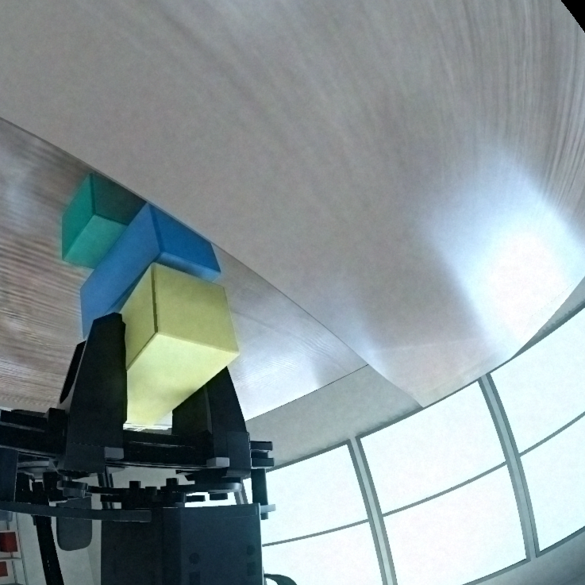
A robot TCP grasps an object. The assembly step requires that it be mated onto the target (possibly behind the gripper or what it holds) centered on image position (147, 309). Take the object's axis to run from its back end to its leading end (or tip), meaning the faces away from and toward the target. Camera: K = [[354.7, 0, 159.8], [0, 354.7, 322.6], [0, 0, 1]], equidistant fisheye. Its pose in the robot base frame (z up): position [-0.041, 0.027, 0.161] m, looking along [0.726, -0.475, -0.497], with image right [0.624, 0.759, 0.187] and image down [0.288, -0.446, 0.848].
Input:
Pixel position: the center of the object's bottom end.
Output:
x=149, y=325
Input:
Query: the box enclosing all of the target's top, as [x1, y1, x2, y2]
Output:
[81, 251, 224, 349]
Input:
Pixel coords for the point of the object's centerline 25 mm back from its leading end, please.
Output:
x=152, y=383
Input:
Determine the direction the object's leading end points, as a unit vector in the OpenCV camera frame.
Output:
[-0.06, -0.79, 0.62]
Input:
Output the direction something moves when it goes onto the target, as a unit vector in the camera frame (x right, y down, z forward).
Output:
[-0.19, -0.85, 0.50]
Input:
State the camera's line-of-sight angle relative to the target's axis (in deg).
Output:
58°
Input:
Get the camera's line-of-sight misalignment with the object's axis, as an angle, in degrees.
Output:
52°
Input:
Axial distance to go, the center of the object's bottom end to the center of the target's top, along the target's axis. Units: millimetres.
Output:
7.7 mm
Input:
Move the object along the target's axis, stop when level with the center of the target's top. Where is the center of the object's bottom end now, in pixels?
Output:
x=146, y=309
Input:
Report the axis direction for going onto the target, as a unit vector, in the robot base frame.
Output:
[0.00, 0.00, -1.00]
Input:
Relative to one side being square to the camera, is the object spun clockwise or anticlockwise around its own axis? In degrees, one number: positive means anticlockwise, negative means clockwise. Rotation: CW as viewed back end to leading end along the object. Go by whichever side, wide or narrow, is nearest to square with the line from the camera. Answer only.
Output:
-28
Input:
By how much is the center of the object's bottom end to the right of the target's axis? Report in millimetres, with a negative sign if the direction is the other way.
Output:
-0.3
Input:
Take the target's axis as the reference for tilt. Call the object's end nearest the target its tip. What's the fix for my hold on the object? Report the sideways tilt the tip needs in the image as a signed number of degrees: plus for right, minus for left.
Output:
-7°
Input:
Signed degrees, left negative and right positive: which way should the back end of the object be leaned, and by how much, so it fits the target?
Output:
+7°
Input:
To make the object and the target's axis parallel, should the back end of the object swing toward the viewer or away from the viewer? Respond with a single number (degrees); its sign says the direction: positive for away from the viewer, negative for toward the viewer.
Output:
8
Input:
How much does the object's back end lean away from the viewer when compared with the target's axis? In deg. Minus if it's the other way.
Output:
-8
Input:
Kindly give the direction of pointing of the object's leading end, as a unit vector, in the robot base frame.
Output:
[0.18, 0.01, -0.98]
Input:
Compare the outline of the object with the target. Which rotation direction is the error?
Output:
Counterclockwise
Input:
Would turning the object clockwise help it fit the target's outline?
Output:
Yes.
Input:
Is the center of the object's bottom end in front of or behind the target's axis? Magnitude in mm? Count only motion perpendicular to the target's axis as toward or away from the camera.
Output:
in front, 0.3 mm
